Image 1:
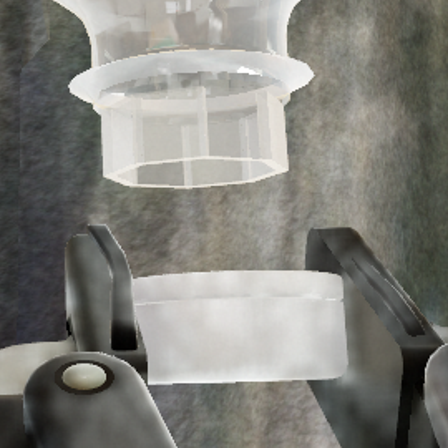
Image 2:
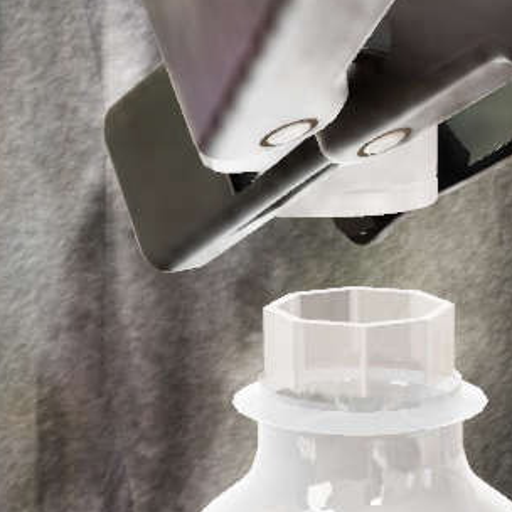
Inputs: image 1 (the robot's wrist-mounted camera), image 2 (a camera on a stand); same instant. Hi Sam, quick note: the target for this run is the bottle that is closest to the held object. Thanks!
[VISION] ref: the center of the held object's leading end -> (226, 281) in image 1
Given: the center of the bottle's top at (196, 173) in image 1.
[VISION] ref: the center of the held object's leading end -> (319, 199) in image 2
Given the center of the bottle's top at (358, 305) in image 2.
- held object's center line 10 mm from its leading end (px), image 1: (231, 362)
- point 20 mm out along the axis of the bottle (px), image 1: (206, 335)
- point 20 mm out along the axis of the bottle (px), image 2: (357, 144)
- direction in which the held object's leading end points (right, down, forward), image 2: [0.01, 0.99, 0.11]
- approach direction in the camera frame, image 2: [0.01, 0.99, 0.12]
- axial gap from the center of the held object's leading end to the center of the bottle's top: 13.2 mm
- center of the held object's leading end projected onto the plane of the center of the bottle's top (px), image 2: (320, 306)
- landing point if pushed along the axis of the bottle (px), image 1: (220, 177)
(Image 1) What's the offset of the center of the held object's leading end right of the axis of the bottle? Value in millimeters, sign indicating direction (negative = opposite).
+2.9
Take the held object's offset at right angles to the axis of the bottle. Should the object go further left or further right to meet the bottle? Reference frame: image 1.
left
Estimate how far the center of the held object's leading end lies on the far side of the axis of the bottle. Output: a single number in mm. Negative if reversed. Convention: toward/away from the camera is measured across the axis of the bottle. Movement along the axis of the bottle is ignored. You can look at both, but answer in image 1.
+3.6
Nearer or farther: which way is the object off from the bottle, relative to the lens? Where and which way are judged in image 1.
Farther
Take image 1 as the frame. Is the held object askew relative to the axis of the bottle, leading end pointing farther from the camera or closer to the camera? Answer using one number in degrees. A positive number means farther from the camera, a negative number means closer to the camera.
0
